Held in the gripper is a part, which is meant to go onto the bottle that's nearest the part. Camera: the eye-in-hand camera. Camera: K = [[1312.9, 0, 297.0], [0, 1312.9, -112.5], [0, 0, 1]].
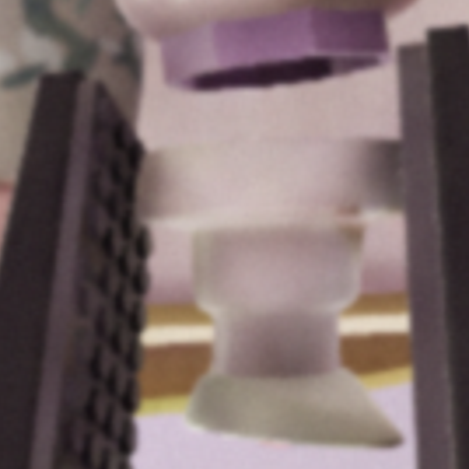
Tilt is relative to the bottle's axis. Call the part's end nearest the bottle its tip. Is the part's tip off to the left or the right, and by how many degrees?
The right, 5°

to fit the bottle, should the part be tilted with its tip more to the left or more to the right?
left

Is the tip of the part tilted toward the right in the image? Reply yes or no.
yes

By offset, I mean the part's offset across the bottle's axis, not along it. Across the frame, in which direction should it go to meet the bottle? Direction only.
right

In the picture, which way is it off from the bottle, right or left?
left

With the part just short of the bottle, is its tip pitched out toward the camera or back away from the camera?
Back away from the camera
